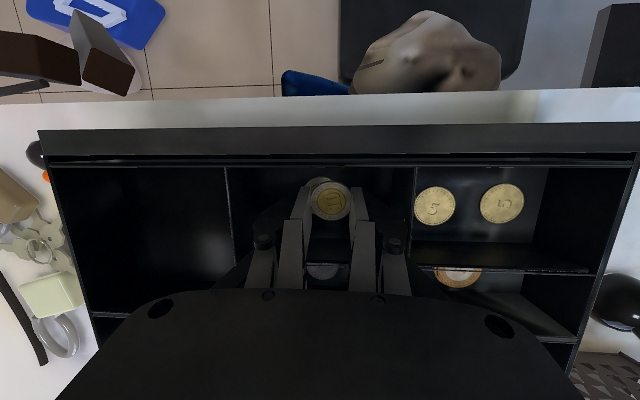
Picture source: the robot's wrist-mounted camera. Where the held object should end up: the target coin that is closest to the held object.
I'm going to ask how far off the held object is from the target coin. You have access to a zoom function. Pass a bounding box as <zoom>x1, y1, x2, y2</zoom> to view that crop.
<zoom>300, 160, 400, 260</zoom>
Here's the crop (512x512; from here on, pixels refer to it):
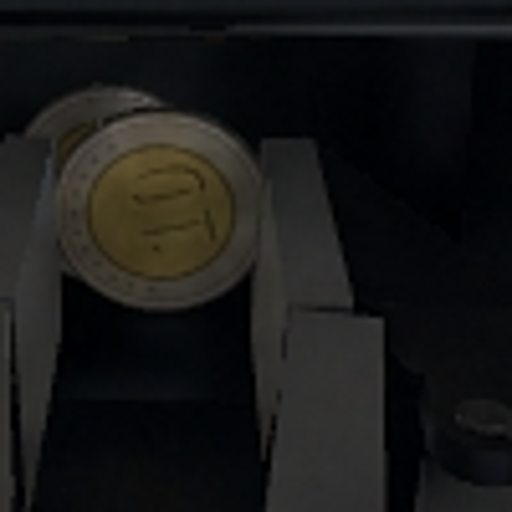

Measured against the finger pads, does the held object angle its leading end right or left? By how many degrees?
Hard to tell from this view: probably between 33 deg left and 39 deg right. A closer look or another angle would help.

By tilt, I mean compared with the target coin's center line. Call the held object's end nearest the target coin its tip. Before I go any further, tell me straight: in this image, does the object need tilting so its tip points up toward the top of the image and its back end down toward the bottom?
No

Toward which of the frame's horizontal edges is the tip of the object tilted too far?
Toward the top edge

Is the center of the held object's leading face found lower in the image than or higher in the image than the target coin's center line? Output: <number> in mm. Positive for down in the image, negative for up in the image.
0.4

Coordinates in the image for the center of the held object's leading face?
(160, 208)

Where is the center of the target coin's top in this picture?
(108, 187)

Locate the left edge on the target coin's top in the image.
(6, 186)

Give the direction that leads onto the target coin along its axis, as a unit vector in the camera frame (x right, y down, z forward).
[0.07, -0.23, 0.97]

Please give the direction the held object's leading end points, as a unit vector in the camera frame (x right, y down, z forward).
[0.06, -0.42, 0.91]

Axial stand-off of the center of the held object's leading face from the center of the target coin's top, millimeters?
Can't tell exactly from nearly end-on: roughly 0 to 15 mm. A look from the side would help.

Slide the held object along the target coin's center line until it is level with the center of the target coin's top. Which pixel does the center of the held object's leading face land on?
(162, 191)
